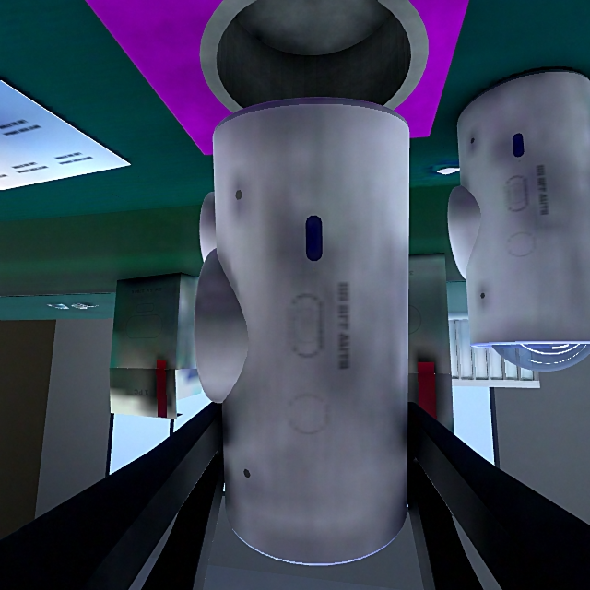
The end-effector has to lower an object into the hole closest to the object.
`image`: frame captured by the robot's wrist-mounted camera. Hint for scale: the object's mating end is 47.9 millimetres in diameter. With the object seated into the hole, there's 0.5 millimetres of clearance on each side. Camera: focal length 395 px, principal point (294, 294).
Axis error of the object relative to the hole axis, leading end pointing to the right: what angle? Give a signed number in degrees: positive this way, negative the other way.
-1
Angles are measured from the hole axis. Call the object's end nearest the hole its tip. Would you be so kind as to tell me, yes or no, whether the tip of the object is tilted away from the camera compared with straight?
No
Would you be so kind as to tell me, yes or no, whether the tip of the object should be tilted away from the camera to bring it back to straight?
Yes
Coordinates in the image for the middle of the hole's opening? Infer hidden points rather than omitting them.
(312, 73)
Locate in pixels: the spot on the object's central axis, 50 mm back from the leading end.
(312, 331)
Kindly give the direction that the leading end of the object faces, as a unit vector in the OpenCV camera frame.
[-0.02, -1.00, -0.08]
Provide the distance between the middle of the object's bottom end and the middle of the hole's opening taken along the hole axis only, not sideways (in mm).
17 mm
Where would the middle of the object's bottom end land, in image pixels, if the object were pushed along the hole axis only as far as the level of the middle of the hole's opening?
(310, 73)
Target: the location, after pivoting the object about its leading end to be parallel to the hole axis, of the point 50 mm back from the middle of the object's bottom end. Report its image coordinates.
(309, 334)
